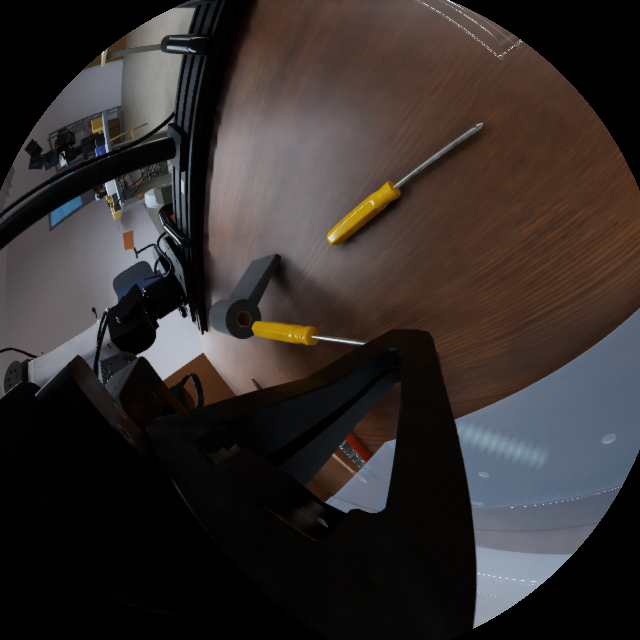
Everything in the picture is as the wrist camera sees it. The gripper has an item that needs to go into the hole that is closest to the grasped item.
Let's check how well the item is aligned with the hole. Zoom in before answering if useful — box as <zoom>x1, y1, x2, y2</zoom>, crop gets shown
<zoom>200, 270, 300, 370</zoom>
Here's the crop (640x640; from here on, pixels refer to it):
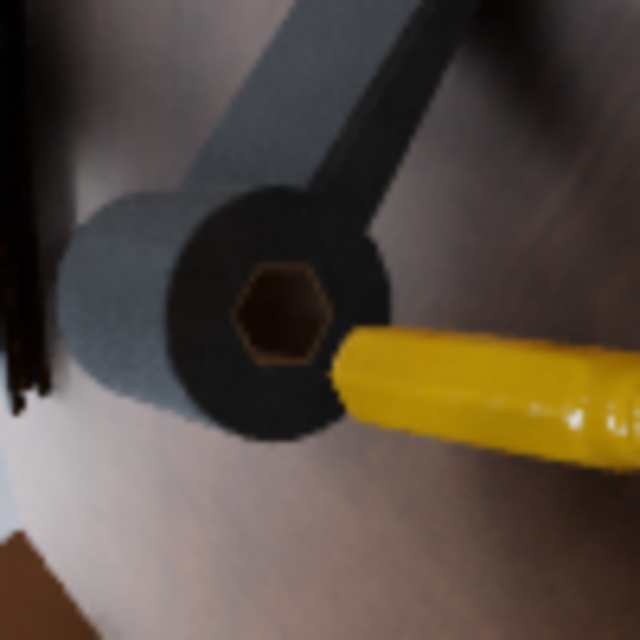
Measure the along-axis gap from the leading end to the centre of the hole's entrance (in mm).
26.5 mm
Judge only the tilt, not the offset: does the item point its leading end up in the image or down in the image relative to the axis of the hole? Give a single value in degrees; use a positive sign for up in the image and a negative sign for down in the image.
-1
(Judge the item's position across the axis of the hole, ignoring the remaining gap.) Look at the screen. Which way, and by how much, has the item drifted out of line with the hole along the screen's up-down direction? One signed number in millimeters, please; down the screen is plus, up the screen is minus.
+4.3 mm
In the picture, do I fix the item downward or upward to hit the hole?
Fix it upward in the picture.
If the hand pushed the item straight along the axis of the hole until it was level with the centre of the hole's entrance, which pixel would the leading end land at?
[259, 350]
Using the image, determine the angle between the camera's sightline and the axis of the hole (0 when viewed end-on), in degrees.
25°
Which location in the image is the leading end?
[366, 372]
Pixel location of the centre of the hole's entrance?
[283, 315]
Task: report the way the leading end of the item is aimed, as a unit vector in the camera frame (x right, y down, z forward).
[-0.69, -0.04, 0.73]
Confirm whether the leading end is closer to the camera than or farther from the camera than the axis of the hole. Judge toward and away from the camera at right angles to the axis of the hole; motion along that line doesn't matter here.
Closer
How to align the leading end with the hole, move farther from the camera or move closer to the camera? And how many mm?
Farther, 2.2 mm
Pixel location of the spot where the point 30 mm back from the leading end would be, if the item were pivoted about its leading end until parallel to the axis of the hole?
[536, 405]
